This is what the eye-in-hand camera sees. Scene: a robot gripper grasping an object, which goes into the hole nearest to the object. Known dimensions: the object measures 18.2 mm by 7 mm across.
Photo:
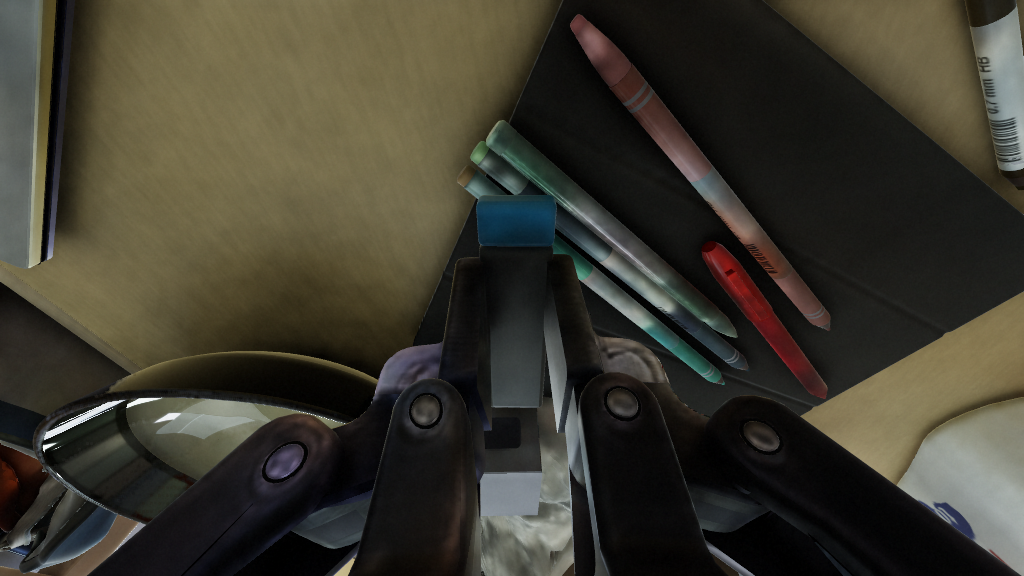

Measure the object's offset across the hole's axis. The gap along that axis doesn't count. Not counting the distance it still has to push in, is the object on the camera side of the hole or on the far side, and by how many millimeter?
On the far side, 0.8 mm.

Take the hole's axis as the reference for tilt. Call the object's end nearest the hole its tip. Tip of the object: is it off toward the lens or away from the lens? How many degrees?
Toward the lens, 4.3°

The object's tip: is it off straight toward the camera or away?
Toward, by 4.3°.

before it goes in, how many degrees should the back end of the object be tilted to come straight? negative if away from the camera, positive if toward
+4.3°

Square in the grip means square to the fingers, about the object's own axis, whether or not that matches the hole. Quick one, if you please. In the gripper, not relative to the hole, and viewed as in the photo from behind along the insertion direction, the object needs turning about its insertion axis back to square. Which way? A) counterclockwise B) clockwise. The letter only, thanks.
A

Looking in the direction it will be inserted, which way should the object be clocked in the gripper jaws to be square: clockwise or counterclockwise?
Counterclockwise

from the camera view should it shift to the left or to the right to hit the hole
to the left

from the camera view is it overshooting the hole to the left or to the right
to the right

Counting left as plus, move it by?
9.8 mm
